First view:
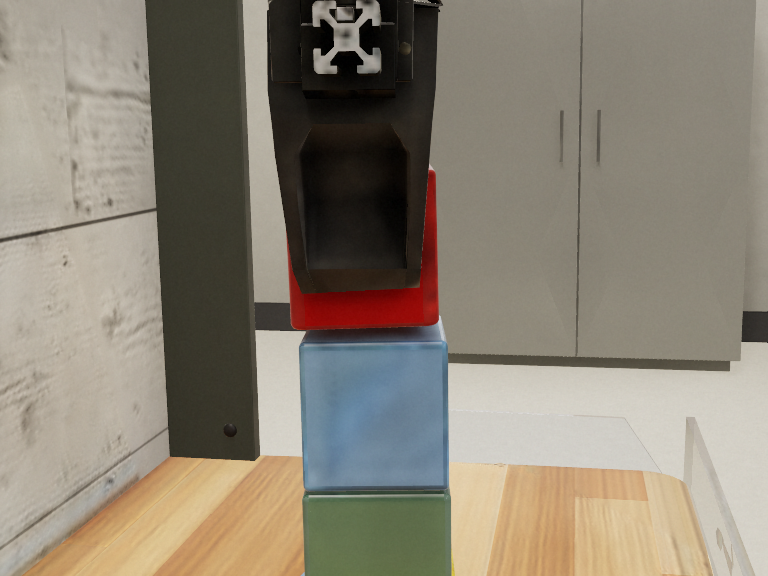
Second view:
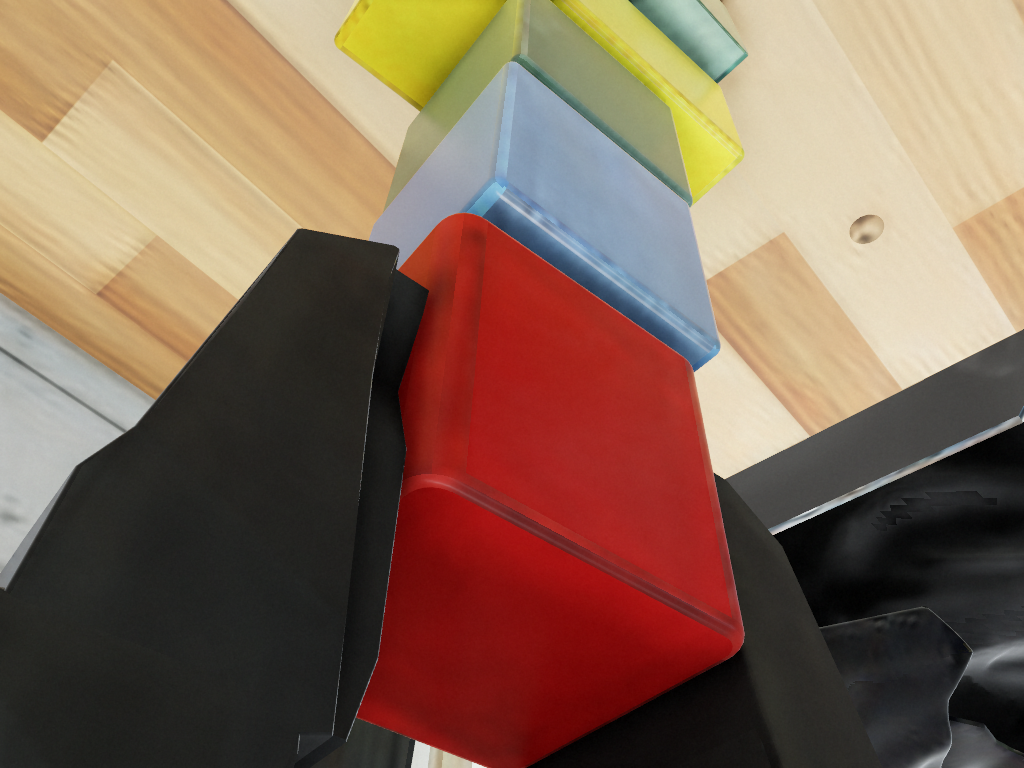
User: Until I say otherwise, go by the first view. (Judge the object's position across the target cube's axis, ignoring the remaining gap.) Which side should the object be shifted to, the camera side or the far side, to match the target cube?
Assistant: The camera side, 2 mm.

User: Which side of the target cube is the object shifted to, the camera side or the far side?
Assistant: The far side, 2 mm.

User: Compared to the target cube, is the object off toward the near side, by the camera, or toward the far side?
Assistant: Toward the far side, 2 mm.

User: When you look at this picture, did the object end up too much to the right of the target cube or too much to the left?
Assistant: left

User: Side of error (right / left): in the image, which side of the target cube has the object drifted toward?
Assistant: Left
